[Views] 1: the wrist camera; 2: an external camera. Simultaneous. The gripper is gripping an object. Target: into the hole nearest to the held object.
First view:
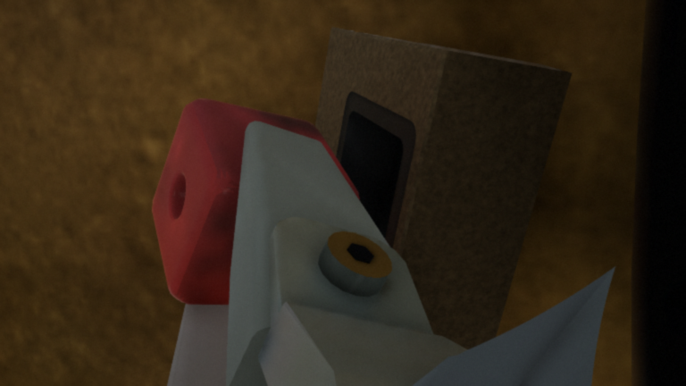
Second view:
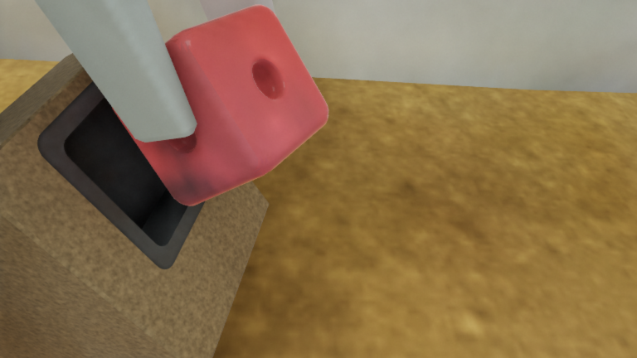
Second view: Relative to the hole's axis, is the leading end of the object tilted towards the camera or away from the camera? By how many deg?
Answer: Away, 11°
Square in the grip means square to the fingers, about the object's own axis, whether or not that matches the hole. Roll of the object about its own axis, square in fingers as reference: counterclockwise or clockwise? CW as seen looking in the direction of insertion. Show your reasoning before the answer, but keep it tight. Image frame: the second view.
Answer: Across its leading end, its midline runs from (150, 76) to (219, 181)
Square in the fingers, that would run from (148, 77) to (220, 180)
So it's rolled about 2° clockwise
Final answer: Clockwise
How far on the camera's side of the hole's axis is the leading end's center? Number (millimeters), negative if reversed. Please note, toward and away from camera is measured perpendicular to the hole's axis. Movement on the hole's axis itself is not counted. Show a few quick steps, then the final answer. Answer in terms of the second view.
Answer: The second view: leading end at (185, 130), hole at (149, 155)
The first view: leading end at (313, 212), hole at (360, 195)
Let g be the gap along the axis, d the offset away from the second view's camera, and s the offset downward in the second view
s ≈ -3.0 mm
In the second view it looks 11.0 mm out along the axis: 0.72 g + 0.69 d + 0.01 s = 11.0
In the first view it looks 4.7 mm across the axis (down is positive): 0.73 d - 0.69 s = 4.7
Solving: g = 11.9 mm, d = 3.6 mm
Final answer: -3.6
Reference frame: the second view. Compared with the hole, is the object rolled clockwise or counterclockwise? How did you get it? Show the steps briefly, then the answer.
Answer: Across its leading end, its midline runs from (150, 76) to (219, 181)
Matched to the hole, that would run from (137, 84) to (228, 170)
So it's rolled about 18° clockwise
Final answer: Clockwise
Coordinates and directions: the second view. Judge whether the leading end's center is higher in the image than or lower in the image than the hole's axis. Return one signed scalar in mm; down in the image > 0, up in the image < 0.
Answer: -3.0
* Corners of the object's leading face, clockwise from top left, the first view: (317, 120), (369, 201), (309, 308), (270, 219)
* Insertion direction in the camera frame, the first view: [0.94, 0.07, 0.34]
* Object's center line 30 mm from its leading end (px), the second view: (260, 84)
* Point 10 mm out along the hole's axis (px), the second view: (176, 145)
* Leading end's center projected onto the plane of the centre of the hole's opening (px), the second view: (153, 141)
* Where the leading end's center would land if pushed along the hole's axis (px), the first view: (358, 214)
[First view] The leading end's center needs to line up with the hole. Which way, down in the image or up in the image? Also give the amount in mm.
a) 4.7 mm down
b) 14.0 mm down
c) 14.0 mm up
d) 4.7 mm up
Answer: d
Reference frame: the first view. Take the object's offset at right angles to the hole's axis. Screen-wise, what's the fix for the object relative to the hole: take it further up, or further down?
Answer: Take it further up on the screen.
